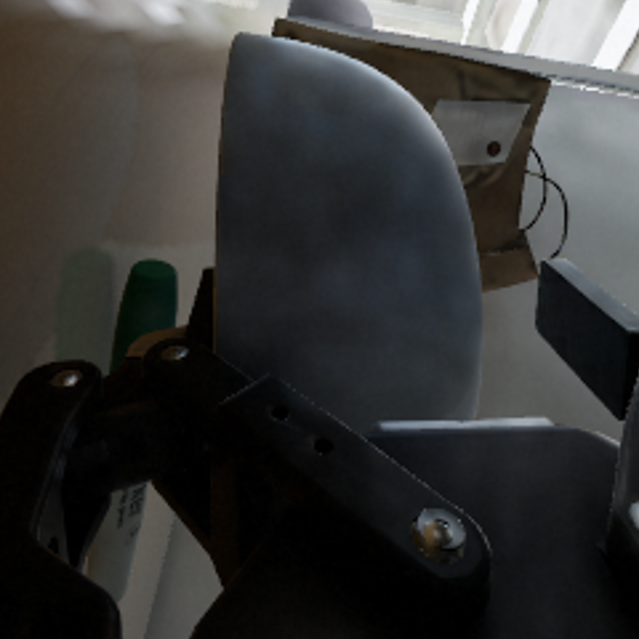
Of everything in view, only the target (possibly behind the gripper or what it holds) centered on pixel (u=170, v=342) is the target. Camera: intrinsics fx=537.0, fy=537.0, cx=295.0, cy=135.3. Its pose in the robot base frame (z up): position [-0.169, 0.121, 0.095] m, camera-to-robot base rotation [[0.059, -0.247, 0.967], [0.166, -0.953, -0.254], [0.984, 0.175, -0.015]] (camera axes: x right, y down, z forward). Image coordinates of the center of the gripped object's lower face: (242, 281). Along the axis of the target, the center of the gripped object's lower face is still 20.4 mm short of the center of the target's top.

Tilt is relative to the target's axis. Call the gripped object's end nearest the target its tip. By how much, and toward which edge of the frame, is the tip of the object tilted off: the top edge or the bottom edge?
11° toward the bottom edge

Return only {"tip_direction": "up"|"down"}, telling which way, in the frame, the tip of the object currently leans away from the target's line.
{"tip_direction": "down"}

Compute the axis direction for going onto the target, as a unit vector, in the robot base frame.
[0.00, 0.00, -1.00]

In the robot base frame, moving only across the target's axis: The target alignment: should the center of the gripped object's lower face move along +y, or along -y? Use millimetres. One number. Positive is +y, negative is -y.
-21.3
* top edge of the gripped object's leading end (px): (245, 61)
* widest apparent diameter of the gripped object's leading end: 573 px
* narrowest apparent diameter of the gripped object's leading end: 44 px
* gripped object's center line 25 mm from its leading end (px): (312, 280)
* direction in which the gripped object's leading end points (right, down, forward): [-1.00, 0.01, -0.03]
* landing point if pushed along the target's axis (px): (186, 271)
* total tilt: 11 deg
